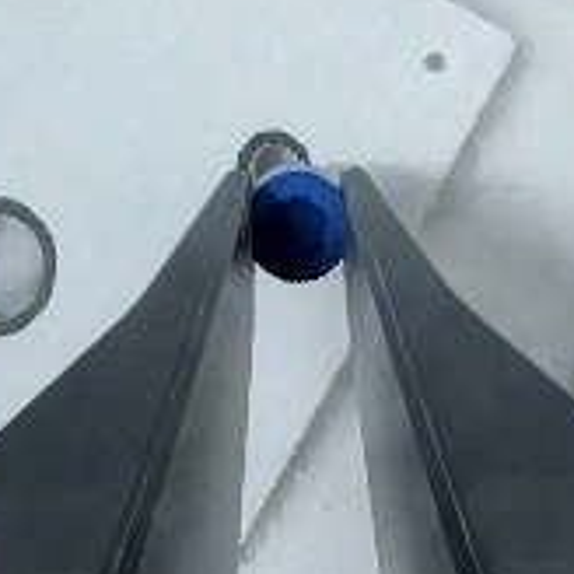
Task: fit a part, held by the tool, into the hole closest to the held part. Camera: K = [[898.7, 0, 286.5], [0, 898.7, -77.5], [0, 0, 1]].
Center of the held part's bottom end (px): (298, 187)

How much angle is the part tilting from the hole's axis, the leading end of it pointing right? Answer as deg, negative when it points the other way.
-5

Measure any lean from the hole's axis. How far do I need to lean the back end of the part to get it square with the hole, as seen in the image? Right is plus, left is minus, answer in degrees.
-5°
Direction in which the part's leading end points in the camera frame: [0.02, 0.13, 0.99]
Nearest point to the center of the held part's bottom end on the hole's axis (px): (263, 175)
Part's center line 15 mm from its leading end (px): (297, 206)

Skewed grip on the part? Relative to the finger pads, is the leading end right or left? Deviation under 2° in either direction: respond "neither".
neither
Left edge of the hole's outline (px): (246, 170)

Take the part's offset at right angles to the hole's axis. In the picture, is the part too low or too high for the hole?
It's too low in the picture.

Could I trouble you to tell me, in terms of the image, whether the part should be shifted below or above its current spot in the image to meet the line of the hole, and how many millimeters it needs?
Above, 1.8 mm
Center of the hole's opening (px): (273, 170)
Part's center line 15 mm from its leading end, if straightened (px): (287, 196)

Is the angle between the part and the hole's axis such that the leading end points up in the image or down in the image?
Up
